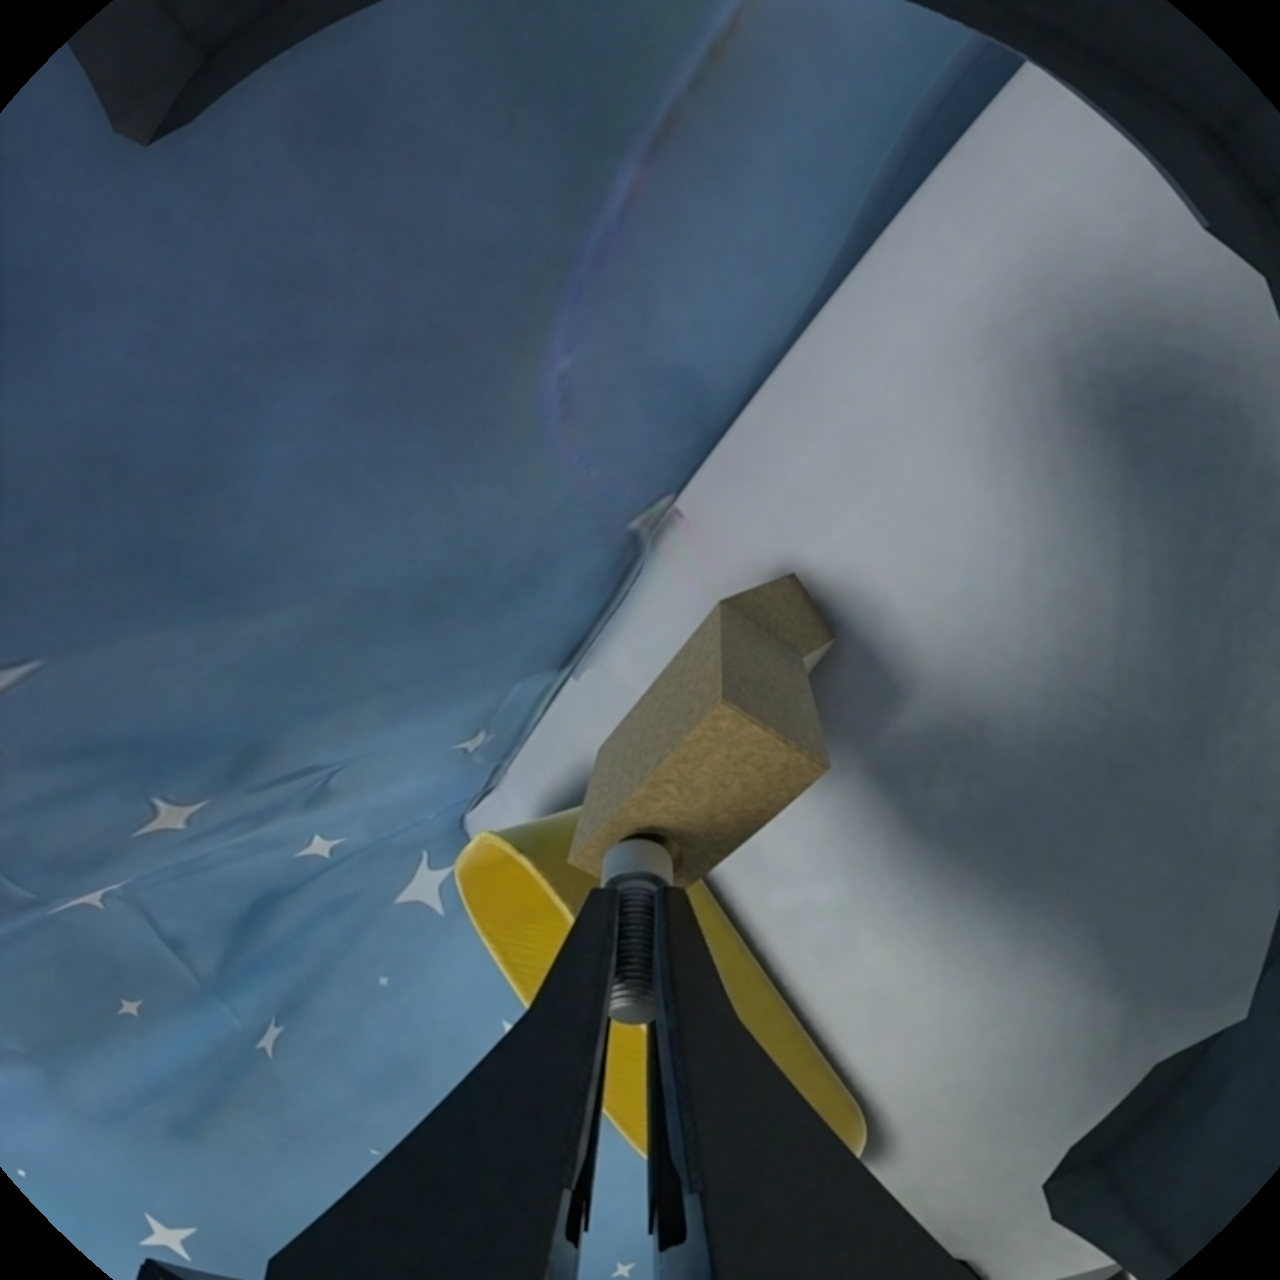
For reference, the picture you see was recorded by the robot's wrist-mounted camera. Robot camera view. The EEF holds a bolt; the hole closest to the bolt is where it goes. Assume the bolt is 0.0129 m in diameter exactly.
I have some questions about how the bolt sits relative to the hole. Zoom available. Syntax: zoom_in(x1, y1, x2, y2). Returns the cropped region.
zoom_in(490, 780, 810, 1100)
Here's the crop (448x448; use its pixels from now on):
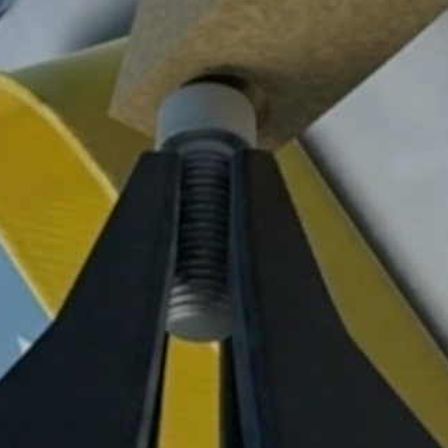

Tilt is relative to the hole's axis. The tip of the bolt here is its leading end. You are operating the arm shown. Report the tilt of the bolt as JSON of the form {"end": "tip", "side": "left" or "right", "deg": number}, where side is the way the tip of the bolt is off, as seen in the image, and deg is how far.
{"end": "tip", "side": "left", "deg": 5}

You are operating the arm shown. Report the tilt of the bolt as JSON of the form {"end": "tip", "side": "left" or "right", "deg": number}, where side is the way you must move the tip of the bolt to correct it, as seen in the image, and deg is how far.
{"end": "tip", "side": "right", "deg": 5}

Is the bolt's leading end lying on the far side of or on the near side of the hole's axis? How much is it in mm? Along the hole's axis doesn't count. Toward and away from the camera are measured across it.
Near side, 2.8 mm

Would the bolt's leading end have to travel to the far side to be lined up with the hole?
Yes

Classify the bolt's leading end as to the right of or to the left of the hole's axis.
Left

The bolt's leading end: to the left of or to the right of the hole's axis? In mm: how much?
Left, 2.0 mm

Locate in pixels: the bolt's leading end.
(206, 112)

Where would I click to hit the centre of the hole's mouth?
(222, 106)

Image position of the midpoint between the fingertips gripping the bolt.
(204, 176)

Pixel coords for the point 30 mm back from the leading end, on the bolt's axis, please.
(200, 308)

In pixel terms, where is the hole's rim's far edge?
(217, 136)

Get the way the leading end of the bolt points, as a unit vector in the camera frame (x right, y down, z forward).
[0.02, -0.46, 0.89]

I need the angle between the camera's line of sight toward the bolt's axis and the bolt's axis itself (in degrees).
49 degrees

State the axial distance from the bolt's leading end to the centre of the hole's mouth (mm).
3.8 mm

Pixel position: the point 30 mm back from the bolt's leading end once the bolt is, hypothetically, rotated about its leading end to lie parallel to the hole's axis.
(175, 306)

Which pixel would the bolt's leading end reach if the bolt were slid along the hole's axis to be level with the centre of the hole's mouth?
(210, 92)

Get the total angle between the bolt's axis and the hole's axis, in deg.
5 degrees
